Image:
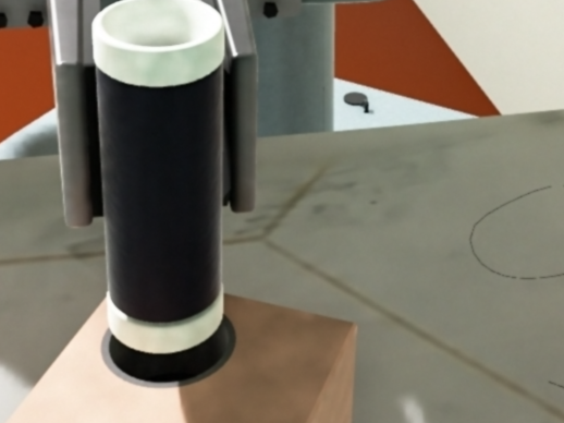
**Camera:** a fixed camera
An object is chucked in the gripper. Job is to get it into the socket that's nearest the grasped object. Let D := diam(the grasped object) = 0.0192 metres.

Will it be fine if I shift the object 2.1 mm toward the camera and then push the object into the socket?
Not yet. That move goes the wrong way. Shift the object 2.1 mm away from the camera. Then guide it straight in.

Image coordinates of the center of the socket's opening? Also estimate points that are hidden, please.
x=169, y=341

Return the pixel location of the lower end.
x=166, y=315

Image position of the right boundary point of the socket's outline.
x=228, y=336

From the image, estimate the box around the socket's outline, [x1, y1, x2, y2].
[108, 303, 228, 382]

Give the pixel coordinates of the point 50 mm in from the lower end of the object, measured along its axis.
x=160, y=62

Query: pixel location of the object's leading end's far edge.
x=165, y=280

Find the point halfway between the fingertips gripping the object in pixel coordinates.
x=160, y=140

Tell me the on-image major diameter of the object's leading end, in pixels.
115 px

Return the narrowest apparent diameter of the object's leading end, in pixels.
74 px

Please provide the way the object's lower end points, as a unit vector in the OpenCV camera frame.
[-0.08, 0.88, 0.46]

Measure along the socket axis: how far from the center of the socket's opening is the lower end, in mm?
7.5 mm

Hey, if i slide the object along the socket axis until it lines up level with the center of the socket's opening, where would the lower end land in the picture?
x=167, y=349

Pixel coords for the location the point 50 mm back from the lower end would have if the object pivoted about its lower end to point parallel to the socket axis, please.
x=157, y=58
